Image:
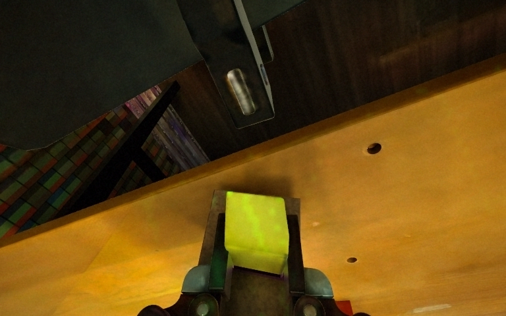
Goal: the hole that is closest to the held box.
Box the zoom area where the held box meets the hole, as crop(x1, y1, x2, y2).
crop(200, 190, 320, 310)
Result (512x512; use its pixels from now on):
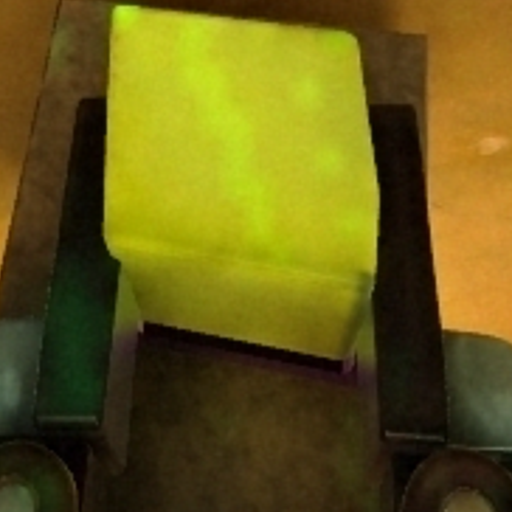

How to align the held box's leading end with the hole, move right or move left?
right

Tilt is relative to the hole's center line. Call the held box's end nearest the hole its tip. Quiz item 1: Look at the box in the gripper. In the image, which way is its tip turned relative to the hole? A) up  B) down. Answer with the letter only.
B

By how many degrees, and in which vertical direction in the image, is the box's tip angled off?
4.0° down

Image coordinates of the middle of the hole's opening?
(240, 241)

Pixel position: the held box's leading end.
(236, 231)

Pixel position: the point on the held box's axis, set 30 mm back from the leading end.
(233, 148)

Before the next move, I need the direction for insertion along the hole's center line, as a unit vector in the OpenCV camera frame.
[0.01, 0.53, 0.85]

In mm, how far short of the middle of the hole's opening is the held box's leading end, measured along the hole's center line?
Hard to tell when looking along the axis: probably 0 to 13 mm. A side view would help.

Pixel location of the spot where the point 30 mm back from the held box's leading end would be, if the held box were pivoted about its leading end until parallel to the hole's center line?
(237, 166)

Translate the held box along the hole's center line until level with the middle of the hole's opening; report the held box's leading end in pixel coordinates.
(236, 243)
